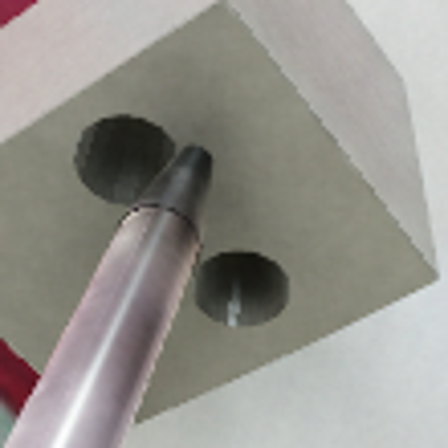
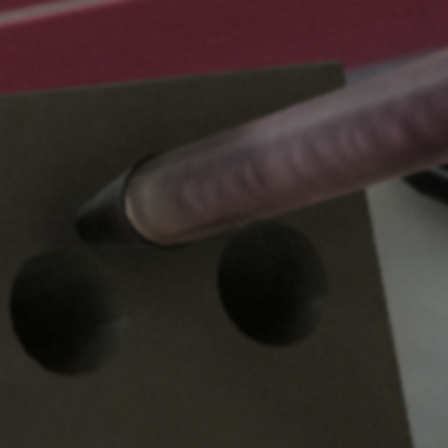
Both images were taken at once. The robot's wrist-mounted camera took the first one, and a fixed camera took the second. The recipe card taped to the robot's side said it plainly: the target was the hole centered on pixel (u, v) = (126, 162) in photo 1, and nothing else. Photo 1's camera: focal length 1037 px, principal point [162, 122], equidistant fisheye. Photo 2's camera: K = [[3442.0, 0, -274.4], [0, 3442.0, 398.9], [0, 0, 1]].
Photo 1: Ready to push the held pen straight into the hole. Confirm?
Not yet. Tilt the held pen's rear end 8 degrees to the right and 3 degrees away from the viewer, pivoting on its leading end. Shift the held pen 7.1 mm to the left and 3.0 mm away from the viewer. Then slide it straight in.

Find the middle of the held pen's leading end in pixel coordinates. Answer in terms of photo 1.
[196, 157]

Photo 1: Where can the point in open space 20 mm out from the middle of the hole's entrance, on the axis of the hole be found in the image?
[96, 280]

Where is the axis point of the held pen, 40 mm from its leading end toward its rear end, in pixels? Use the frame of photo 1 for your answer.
[82, 407]

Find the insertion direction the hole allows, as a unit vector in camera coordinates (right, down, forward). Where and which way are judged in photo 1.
[0.11, -0.51, 0.86]

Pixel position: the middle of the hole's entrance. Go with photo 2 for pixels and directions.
[69, 310]

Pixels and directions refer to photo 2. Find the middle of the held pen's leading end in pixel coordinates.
[92, 225]

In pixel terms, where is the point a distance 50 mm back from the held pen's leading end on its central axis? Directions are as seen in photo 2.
[337, 144]

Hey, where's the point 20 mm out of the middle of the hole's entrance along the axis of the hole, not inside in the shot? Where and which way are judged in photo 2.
[184, 271]

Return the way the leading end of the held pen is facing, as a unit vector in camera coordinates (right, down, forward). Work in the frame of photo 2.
[-0.26, 0.07, 0.96]

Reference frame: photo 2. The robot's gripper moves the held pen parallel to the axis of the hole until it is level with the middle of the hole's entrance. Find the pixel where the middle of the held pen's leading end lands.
[87, 227]

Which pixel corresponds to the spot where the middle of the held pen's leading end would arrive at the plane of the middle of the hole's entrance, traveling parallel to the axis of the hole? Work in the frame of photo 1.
[197, 152]
